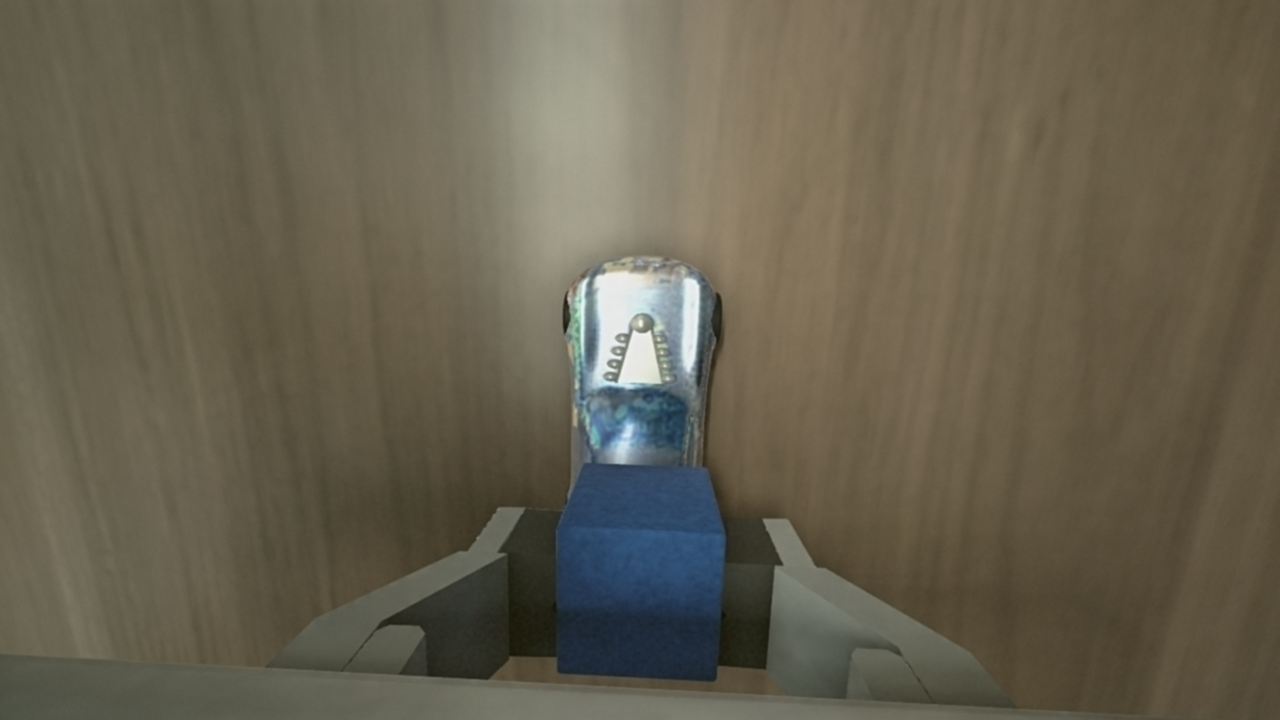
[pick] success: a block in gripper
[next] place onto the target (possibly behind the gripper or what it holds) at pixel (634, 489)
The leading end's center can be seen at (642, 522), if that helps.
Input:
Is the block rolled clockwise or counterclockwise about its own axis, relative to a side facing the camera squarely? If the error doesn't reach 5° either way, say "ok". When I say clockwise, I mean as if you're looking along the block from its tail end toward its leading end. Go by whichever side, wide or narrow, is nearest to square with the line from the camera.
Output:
ok
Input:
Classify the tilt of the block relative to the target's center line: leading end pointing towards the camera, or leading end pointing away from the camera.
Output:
Away
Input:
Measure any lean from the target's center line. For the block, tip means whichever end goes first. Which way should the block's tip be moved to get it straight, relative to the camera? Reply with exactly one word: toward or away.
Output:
toward
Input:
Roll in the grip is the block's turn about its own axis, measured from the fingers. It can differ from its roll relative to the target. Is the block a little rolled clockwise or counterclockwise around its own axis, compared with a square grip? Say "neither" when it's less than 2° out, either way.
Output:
neither
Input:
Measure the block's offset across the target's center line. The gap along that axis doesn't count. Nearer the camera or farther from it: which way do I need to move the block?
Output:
Nearer the camera.
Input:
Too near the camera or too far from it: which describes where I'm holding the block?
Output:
Too far from it.
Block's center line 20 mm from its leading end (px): (639, 586)
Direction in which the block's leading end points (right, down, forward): [0.03, -0.17, 0.98]
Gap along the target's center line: 1.8 mm
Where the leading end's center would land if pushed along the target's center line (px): (643, 517)
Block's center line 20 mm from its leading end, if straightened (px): (638, 590)
